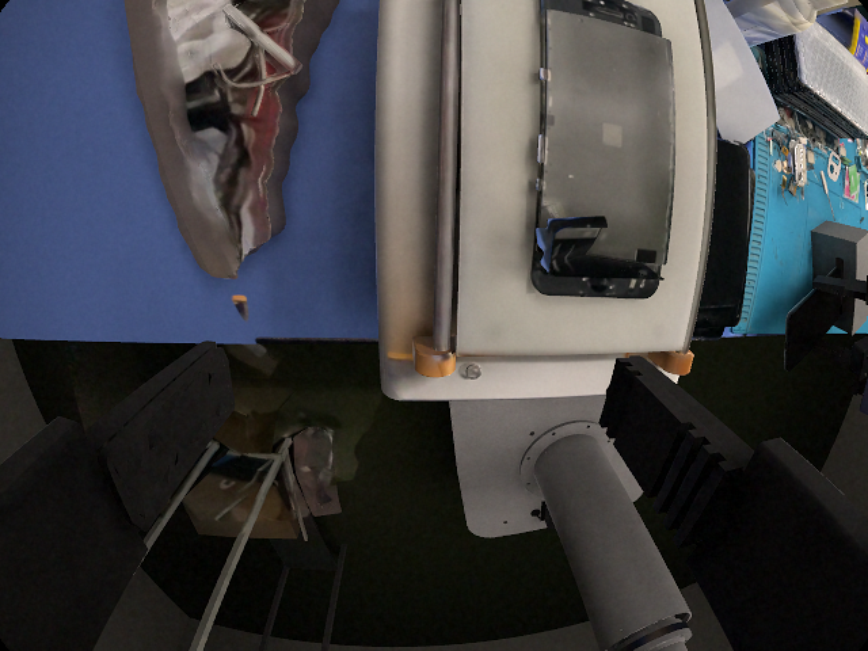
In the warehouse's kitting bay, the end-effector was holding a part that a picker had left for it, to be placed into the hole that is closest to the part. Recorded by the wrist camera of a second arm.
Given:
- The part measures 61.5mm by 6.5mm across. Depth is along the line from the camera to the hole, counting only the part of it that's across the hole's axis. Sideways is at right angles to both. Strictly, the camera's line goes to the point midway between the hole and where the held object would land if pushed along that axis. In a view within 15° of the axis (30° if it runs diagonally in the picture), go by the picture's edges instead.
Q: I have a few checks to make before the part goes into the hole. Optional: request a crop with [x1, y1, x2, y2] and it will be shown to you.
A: [718, 240, 868, 390]
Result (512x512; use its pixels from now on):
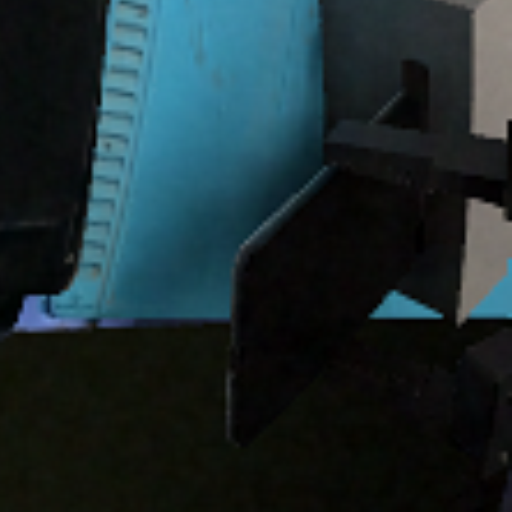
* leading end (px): (413, 175)
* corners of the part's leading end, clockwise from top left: (406, 91), (421, 95), (416, 255), (402, 250)
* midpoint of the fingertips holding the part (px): (332, 250)
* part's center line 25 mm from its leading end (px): (385, 207)
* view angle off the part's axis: 33.9°
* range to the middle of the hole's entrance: 47.4 cm
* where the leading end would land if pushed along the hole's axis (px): (415, 173)
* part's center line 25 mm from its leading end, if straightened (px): (378, 205)
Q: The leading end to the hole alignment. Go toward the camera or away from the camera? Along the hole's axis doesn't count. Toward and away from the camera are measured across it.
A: toward
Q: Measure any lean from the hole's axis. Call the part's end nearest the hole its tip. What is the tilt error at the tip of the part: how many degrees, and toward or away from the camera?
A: 4.8° away from the camera
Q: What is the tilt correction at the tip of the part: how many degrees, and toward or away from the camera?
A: 4.8° toward the camera
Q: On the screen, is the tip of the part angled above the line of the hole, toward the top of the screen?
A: Yes
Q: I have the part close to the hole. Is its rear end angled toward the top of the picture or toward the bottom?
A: Bottom
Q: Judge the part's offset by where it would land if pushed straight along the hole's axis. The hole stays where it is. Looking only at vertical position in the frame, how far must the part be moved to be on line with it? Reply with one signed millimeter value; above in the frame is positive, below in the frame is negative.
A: +3.8 mm
